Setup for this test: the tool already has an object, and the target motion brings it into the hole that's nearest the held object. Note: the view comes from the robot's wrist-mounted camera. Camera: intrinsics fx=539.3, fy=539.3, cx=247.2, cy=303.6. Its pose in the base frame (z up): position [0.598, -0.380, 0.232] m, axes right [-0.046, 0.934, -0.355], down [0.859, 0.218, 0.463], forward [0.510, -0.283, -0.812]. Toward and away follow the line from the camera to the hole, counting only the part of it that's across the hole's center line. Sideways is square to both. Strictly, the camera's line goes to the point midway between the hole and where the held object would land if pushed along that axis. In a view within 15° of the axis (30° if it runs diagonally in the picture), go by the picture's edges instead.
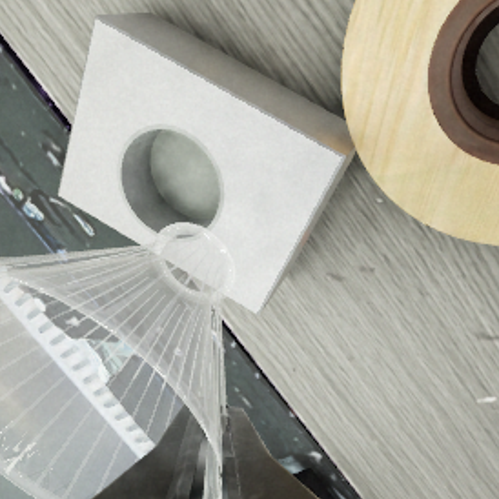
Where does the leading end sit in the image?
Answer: (195, 262)
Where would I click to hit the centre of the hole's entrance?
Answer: (169, 186)
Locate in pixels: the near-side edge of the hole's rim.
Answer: (207, 155)
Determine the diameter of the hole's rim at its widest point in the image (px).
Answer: 115 px
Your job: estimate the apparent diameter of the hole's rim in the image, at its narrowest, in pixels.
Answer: 92 px
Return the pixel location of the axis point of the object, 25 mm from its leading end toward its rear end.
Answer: (162, 302)
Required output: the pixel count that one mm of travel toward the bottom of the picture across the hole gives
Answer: 2.5
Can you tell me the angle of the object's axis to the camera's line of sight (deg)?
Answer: 43°
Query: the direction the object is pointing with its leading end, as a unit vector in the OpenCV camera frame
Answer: [0.37, -0.58, 0.73]
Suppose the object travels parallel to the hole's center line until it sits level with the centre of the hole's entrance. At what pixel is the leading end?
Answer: (228, 232)
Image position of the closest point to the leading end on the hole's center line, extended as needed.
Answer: (129, 210)
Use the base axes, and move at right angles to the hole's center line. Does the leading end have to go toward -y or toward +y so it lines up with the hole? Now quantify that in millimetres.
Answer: -y, 27 mm
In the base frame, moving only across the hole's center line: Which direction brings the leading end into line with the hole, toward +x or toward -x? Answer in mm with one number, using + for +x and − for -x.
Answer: -15
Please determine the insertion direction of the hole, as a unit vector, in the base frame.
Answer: [0.00, 0.00, -1.00]
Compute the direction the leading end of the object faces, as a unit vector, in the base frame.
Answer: [-0.14, 0.02, -0.99]
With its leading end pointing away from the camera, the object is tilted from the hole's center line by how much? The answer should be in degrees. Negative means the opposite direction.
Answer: -6
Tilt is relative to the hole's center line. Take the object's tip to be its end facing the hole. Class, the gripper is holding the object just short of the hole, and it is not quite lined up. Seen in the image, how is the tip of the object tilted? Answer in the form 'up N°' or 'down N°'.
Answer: up 5°
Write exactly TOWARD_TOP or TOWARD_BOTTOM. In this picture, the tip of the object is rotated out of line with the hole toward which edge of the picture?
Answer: TOWARD_TOP
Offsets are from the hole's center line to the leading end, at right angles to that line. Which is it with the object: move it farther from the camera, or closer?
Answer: Move it farther from the camera, 10 mm.
